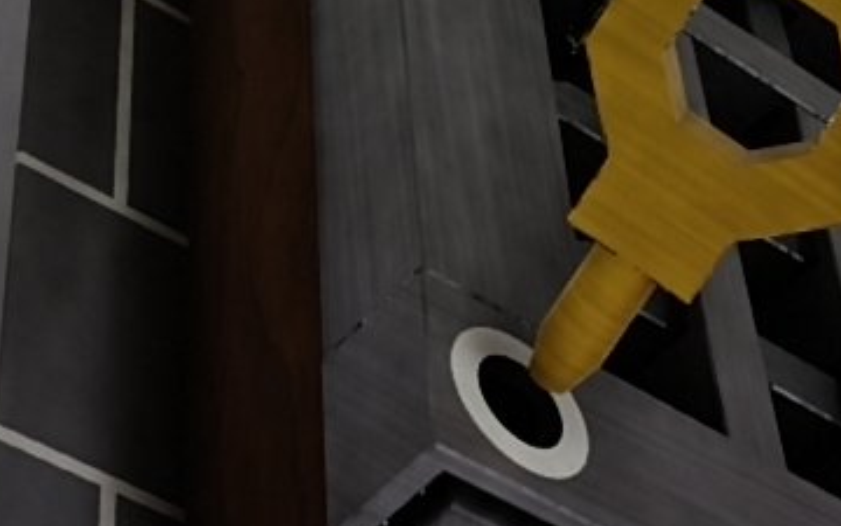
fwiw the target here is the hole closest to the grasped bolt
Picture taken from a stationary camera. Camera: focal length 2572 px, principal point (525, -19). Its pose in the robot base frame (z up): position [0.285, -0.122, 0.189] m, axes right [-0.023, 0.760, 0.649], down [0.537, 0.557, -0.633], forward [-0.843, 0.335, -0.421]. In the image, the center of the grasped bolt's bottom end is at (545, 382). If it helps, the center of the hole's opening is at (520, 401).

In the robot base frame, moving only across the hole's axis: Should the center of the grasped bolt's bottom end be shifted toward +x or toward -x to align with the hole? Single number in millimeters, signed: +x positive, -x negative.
0.0
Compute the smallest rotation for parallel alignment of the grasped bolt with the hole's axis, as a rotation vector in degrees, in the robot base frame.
[-8, 14, 0]
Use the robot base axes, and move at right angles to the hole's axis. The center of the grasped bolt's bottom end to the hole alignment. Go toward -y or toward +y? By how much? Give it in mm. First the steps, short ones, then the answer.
Move toward the bottom of the picture ≈ -0.2 mm, along [0.49, 0.87, 0.00]
Move further from the camera ≈ -0.1 mm, along [-0.87, 0.49, 0.00]
y: -0.2 × 0.87 + -0.1 × 0.49 = -0.2 mm
Answer: 0.2 mm -y
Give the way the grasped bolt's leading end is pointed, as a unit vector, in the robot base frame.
[0.23, 0.14, -0.96]
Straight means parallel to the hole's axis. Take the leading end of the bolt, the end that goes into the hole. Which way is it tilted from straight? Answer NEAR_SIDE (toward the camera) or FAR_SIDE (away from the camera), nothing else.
NEAR_SIDE
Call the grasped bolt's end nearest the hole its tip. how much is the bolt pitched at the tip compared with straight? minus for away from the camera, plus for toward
+8°
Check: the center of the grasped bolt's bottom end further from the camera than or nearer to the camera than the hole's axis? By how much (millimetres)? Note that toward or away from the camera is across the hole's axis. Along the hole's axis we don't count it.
0.1 mm further
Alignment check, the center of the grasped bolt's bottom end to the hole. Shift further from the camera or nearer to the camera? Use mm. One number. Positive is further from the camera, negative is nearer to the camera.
-0.1
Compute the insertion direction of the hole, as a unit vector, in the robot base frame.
[0.00, 0.00, -1.00]
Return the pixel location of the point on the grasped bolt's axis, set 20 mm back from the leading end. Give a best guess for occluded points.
(675, 191)
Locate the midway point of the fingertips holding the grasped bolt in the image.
(709, 141)
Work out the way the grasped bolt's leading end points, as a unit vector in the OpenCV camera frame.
[-0.53, 0.81, 0.26]
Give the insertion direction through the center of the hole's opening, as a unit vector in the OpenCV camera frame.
[-0.65, 0.63, 0.42]
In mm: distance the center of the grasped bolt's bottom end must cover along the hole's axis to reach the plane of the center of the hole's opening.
3.0 mm
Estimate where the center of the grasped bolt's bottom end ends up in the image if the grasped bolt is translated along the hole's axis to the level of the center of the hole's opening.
(522, 402)
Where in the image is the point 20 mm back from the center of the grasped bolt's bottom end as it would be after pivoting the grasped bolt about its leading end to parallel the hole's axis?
(709, 239)
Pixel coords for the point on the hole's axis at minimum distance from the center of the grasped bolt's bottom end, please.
(543, 381)
